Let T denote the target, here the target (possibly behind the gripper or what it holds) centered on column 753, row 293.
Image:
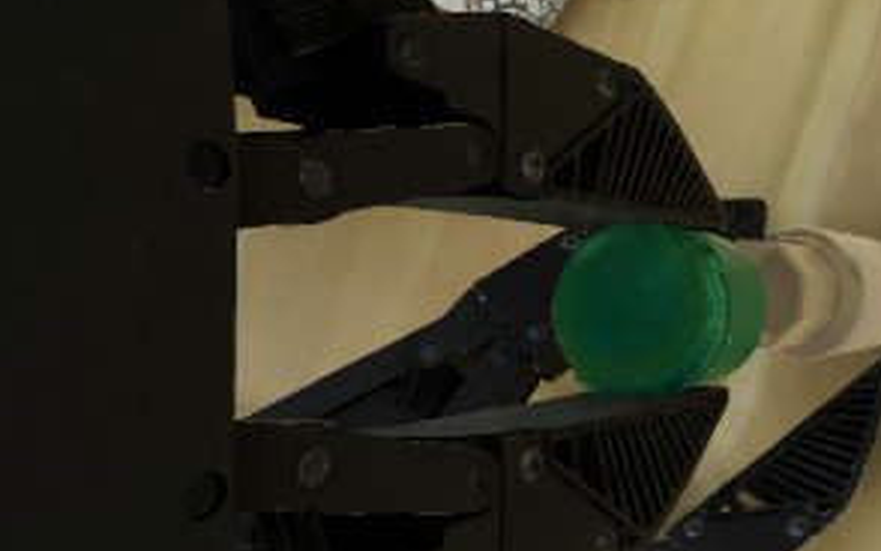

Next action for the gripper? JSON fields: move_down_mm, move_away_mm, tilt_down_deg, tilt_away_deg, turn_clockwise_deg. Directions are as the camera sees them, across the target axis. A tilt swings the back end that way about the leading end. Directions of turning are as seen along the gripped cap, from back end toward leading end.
{"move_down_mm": -3.2, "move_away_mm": -2.3, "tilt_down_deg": 0, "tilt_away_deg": 1, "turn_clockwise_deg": 0}
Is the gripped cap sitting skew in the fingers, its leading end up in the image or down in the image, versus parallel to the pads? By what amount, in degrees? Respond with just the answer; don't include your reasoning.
0°
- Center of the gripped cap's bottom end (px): [695, 308]
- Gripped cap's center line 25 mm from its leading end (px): [636, 310]
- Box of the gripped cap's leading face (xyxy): [623, 232, 768, 384]
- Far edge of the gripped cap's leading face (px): [623, 309]
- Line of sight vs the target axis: 24°
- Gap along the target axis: 25.5 mm
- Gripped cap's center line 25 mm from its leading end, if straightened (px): [632, 310]
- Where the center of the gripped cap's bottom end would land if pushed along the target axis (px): [744, 306]
